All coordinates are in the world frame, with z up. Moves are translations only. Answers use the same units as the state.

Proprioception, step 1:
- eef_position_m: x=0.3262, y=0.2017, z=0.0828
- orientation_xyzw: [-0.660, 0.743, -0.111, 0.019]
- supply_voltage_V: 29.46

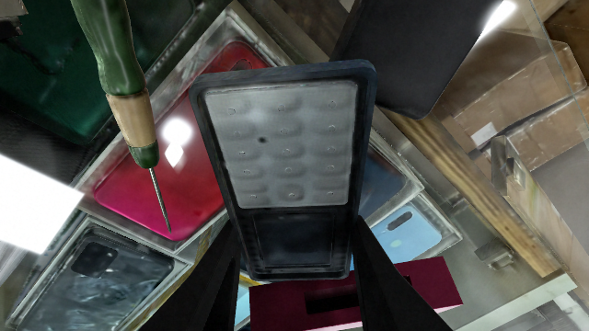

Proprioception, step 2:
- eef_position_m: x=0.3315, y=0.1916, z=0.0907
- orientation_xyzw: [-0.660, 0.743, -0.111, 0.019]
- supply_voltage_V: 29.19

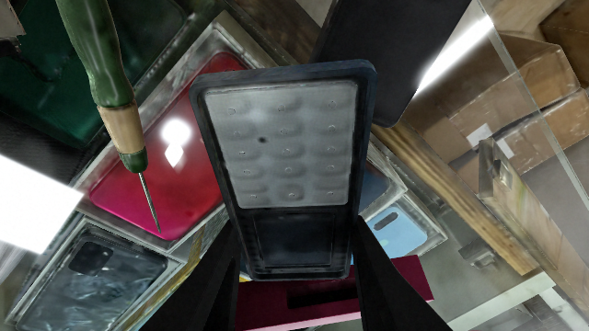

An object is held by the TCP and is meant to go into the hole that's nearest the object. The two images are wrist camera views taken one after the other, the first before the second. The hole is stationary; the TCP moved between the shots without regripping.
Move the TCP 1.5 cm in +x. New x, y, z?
x=0.3465, y=0.1916, z=0.0907
